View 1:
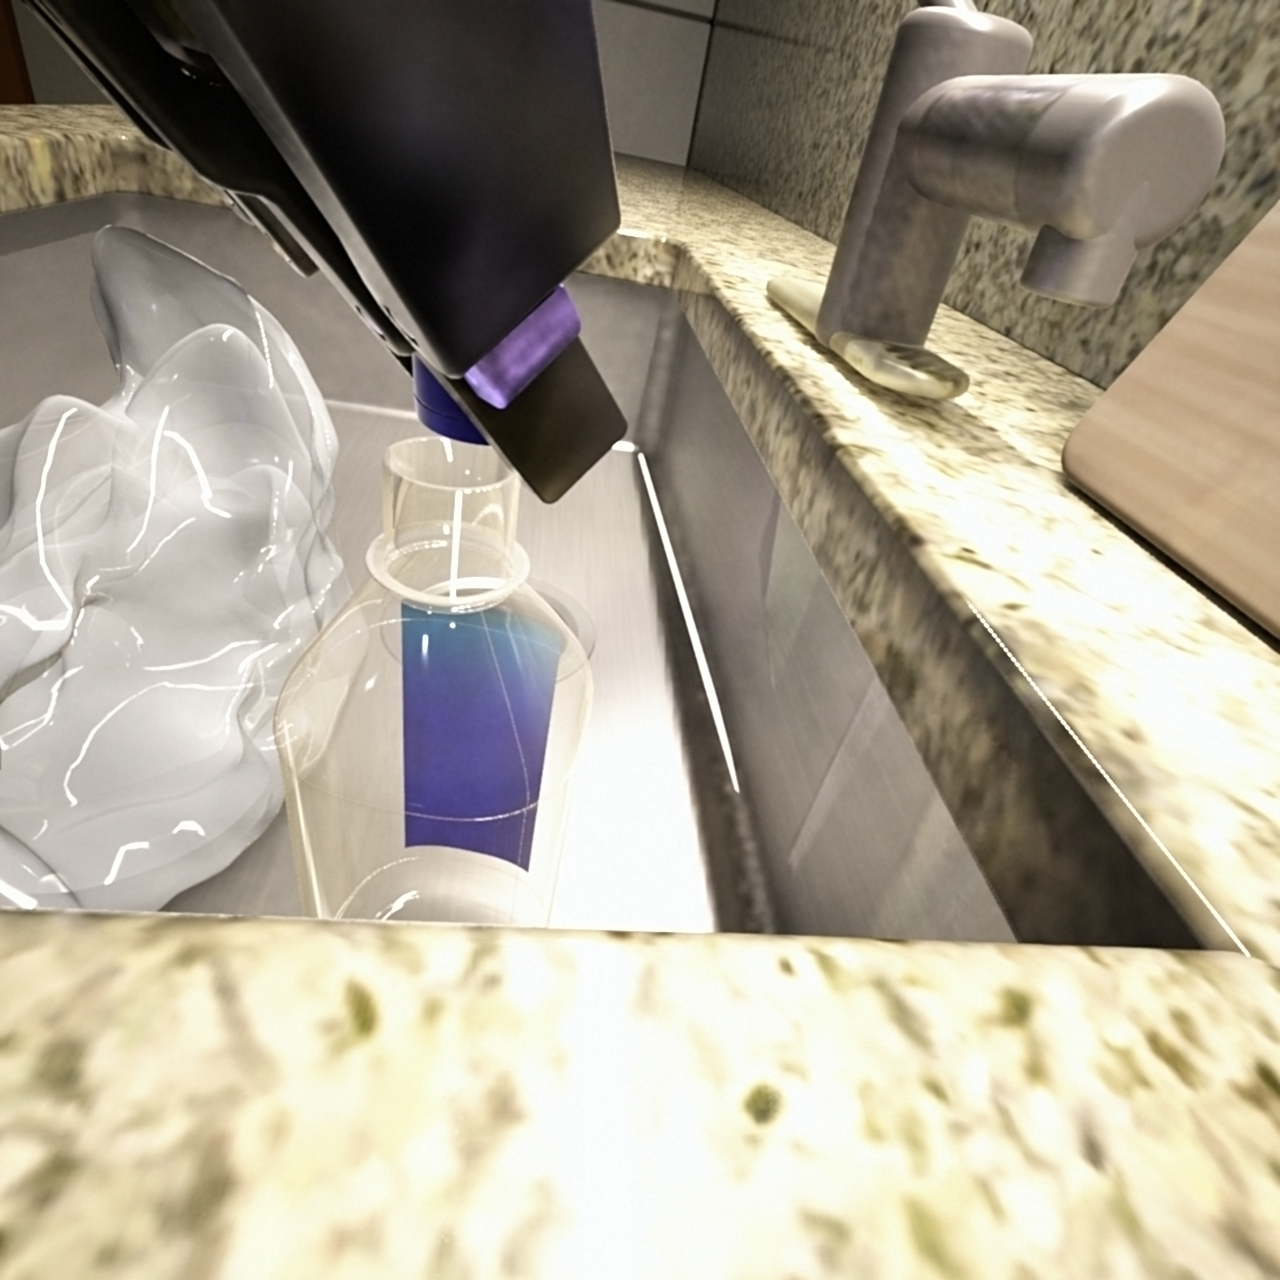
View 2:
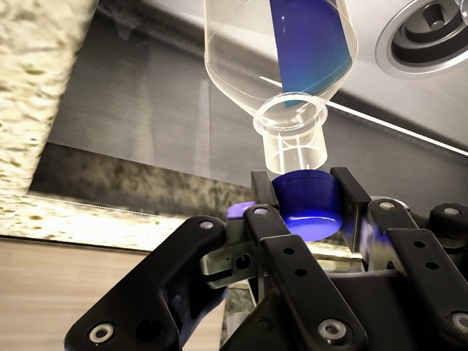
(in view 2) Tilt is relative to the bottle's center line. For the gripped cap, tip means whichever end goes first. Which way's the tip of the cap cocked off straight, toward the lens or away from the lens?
Away

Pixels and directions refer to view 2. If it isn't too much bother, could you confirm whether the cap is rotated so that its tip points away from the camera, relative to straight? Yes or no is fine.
Yes

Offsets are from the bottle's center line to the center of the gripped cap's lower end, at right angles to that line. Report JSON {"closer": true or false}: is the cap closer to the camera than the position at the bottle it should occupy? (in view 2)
{"closer": false}

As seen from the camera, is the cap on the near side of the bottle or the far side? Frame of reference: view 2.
far

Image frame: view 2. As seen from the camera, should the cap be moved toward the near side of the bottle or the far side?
near
